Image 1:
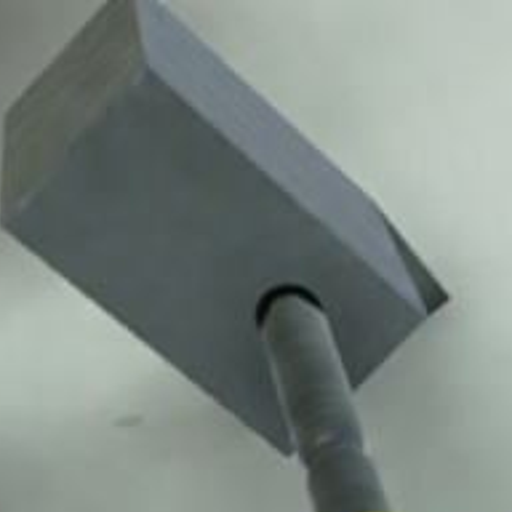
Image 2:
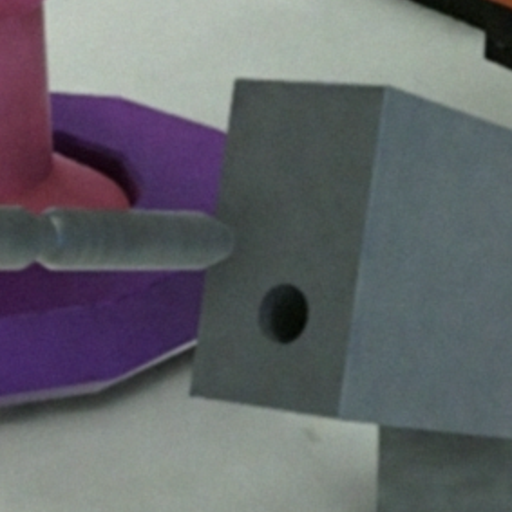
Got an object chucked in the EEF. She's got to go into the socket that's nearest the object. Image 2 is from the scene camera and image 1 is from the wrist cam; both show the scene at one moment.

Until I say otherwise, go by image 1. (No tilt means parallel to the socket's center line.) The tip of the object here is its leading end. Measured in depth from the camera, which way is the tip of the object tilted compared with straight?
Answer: Toward the camera

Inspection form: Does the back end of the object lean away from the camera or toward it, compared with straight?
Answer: The back end leans 8° away from the camera.

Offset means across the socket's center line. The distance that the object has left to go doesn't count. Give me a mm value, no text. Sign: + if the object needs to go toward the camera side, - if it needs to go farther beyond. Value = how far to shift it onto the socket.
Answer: -7.5
